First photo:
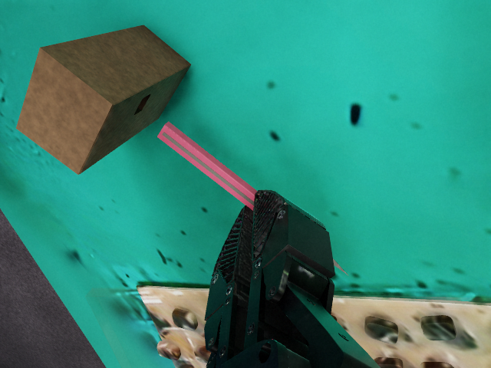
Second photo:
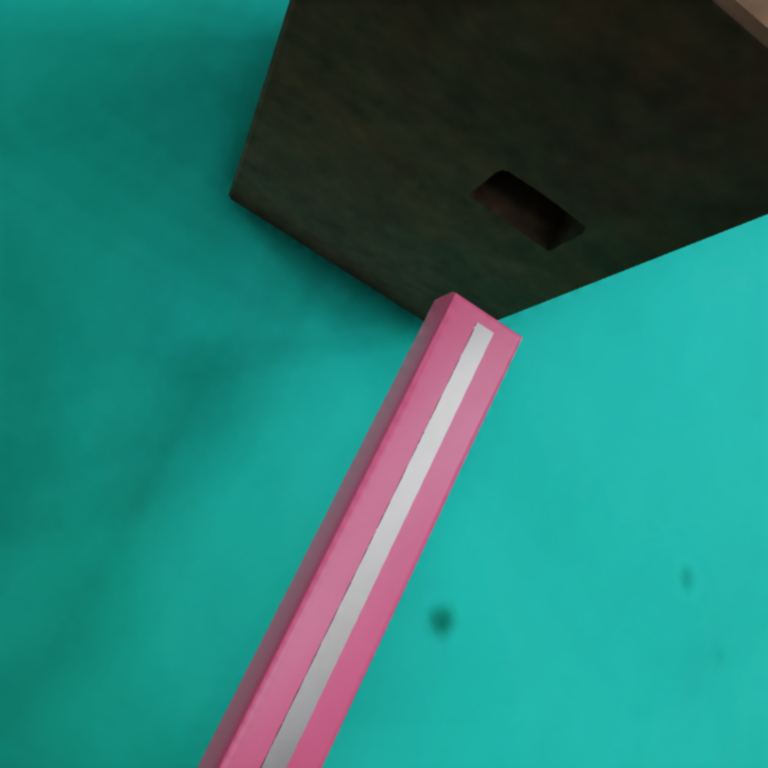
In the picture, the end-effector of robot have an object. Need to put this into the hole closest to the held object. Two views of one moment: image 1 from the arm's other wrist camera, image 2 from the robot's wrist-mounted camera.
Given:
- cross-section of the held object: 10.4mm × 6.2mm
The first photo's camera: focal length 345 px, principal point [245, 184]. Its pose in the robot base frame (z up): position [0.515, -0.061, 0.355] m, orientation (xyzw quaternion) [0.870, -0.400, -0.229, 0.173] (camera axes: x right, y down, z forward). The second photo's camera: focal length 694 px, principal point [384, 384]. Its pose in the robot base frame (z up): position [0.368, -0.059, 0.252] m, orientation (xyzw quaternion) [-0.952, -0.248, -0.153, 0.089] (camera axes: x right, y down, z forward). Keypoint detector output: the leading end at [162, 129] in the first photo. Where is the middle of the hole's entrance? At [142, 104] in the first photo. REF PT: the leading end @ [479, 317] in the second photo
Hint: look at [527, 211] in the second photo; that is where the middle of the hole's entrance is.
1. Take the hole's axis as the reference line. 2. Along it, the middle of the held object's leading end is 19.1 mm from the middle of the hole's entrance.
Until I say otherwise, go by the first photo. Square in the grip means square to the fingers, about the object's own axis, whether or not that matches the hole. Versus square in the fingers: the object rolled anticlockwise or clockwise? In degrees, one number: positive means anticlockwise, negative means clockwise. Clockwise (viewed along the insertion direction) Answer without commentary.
5
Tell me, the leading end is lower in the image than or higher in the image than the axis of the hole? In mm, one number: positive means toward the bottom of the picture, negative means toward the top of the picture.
3.9
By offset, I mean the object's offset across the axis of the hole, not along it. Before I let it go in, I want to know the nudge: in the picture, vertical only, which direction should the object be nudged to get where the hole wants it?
Up
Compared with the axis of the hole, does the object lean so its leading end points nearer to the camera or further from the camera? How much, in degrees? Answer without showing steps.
0°
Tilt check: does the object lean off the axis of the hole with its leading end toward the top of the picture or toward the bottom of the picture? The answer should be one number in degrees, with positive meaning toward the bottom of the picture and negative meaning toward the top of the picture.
1
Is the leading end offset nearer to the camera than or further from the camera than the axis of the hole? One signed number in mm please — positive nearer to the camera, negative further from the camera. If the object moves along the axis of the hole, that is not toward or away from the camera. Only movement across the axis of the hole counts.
3.6
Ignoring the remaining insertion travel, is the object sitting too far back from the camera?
No.
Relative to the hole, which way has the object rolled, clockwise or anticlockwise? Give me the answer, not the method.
clockwise
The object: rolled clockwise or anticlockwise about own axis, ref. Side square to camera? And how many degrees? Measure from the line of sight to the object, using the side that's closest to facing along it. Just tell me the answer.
33° anticlockwise
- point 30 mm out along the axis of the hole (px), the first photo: [181, 136]
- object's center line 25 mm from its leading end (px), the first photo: [195, 154]
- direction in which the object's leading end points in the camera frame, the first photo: [-0.78, -0.61, -0.12]
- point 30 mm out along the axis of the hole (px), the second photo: [432, 404]
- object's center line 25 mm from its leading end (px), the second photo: [388, 504]
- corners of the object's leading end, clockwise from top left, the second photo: [434, 299], [456, 289], [526, 336], [500, 342]
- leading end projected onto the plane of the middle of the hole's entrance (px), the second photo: [541, 192]
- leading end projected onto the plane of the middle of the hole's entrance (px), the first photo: [136, 108]
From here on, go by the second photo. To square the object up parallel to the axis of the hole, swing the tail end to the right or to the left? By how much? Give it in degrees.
0°
